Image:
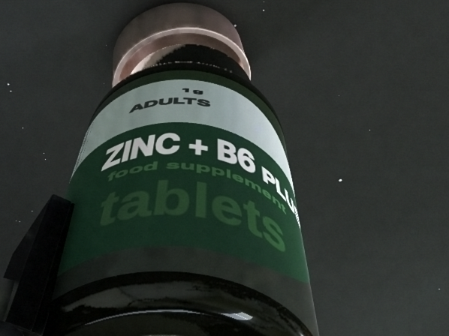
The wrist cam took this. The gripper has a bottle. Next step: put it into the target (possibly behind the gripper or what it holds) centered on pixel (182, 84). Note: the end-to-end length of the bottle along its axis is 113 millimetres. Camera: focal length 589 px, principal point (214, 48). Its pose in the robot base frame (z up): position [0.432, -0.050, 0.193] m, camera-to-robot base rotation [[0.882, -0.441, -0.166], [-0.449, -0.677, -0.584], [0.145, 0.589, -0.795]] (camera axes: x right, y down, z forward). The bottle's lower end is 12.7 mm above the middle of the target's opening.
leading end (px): (189, 101)
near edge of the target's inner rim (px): (174, 33)
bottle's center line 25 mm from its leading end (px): (186, 142)
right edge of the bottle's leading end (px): (254, 95)
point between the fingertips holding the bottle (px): (168, 268)
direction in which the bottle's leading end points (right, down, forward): [0.00, -0.45, 0.89]
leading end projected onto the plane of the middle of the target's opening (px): (185, 79)
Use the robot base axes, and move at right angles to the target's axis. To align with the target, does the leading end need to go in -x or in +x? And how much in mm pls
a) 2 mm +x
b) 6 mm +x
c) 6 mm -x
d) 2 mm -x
d
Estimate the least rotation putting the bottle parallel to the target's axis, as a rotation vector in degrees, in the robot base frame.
[12, 3, 0]
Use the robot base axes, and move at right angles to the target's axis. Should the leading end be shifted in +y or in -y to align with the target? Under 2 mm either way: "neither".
neither
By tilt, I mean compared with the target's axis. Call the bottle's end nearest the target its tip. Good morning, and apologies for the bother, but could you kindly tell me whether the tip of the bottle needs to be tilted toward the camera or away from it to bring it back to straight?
Toward
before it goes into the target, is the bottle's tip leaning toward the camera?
no
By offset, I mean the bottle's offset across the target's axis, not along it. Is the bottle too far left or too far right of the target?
right
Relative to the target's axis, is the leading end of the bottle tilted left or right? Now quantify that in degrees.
7 degrees right
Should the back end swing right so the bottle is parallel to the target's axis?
yes
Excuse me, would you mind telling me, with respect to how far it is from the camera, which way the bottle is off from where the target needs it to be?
Too near the camera
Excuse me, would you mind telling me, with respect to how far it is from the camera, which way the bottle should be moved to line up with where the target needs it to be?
Farther from the camera
